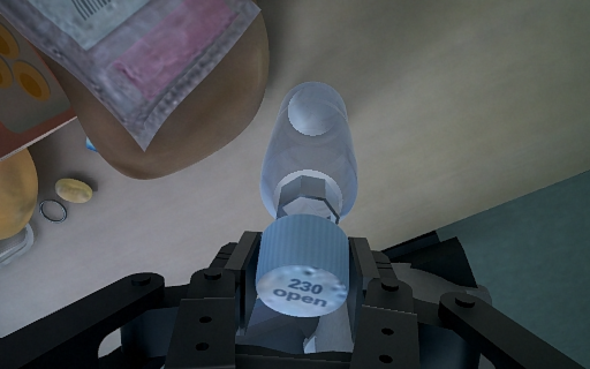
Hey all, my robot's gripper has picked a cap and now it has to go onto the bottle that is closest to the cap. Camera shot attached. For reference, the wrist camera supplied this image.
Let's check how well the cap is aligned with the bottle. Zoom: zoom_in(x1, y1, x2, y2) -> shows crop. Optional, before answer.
zoom_in(220, 160, 380, 320)
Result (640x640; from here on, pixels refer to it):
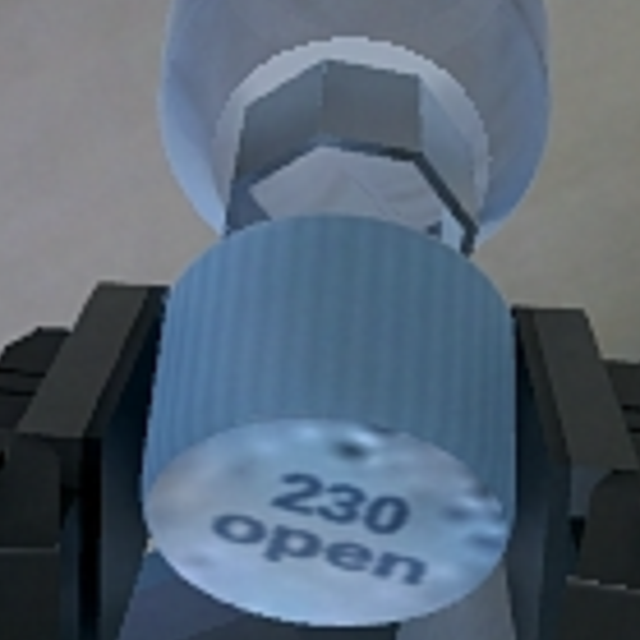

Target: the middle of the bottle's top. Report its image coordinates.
(345, 250)

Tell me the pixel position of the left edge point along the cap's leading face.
(164, 319)

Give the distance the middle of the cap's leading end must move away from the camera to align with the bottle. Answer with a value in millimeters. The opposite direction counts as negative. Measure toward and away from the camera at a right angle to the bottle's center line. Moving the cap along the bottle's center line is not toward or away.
2.0

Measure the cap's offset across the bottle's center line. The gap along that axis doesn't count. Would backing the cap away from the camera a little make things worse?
No

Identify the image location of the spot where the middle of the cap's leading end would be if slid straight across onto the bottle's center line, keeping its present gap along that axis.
(339, 348)

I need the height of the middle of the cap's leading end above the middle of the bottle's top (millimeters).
18.1 mm

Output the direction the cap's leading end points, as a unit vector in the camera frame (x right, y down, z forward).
[0.07, -0.66, 0.75]

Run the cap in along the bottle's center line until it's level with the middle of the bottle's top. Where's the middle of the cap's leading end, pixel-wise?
(344, 234)

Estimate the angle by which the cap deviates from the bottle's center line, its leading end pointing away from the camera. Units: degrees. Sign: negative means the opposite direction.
-15

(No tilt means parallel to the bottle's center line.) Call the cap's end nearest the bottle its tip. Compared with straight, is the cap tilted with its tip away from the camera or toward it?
It's tilted with its tip toward the camera.

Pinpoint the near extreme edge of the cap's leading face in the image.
(345, 208)
